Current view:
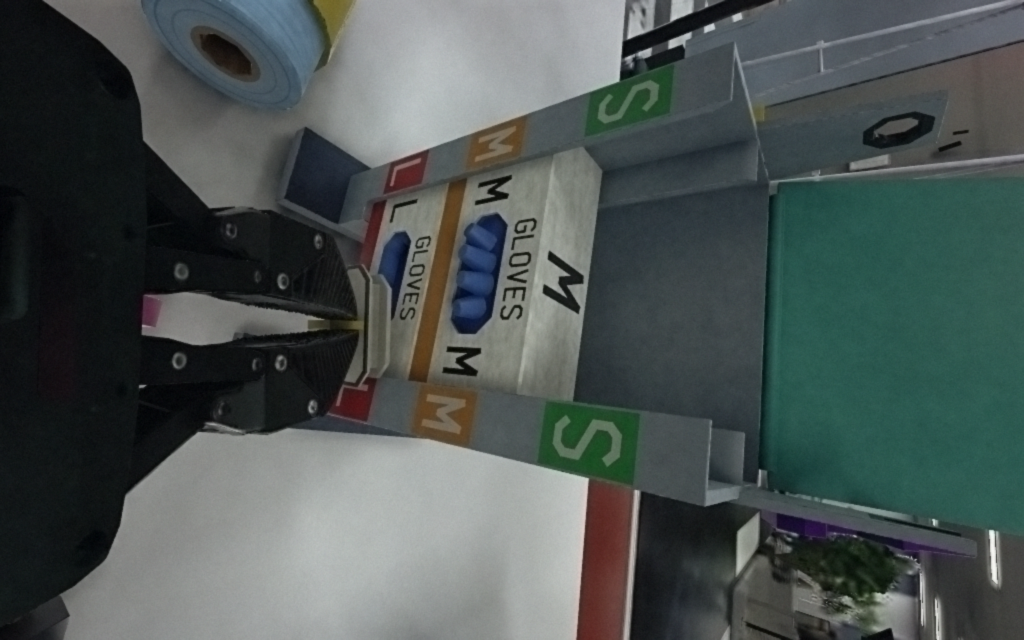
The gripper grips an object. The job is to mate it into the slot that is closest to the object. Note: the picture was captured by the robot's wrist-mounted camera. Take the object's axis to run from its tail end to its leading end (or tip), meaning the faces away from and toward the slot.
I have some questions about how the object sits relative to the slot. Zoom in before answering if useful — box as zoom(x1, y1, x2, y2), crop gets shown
zoom(240, 160, 580, 500)
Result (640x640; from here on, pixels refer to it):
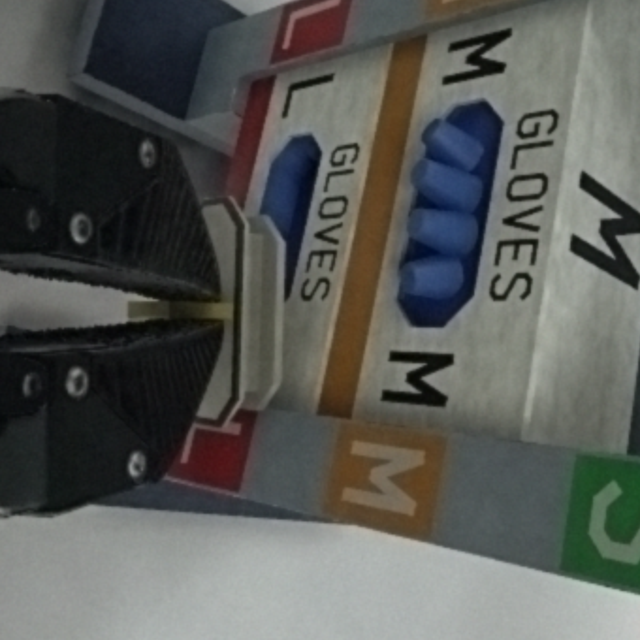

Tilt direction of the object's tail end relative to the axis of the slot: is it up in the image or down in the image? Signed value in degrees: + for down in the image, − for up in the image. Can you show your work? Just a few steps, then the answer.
Leading end at (255, 312)
20 mm back along its center line: (183, 310)
If it were straight, that would be at (187, 291)
The difference has a component of 18.9 px down in the image
At about 4.15 px/mm, that's 18.9 / 4.15 = 4.6 mm
Its tail end leans asin(4.6 / 20) = 13° that way, so its leading end points up in the image
Answer: 13

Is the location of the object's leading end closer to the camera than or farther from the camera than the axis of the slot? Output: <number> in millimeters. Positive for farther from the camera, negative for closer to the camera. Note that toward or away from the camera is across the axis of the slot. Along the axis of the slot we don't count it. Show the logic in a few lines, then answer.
Leading end at (255, 312), slot at (278, 225)
Gap along the axis ≈ 11.1 mm
Pushed straight in, it lands at (289, 322)
Its miss has a component of 45.1 px closer to the camera
Scale that way ≈ 2.11 px/mm
Offset = 45.1 / 2.11 = 21.4 mm
Answer: -21.4

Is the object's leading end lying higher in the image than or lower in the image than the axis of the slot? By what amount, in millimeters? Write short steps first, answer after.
Leading end at (255, 312), slot at (278, 225)
Gap along the axis ≈ 11.1 mm
Pushed straight in, it lands at (289, 322)
Its miss has a component of 87.9 px down in the image
Scale that way ≈ 3.56 px/mm
Offset = 87.9 / 3.56 = 24.7 mm
Answer: lower, 24.7 mm
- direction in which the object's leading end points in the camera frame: [0.63, 0.04, 0.77]
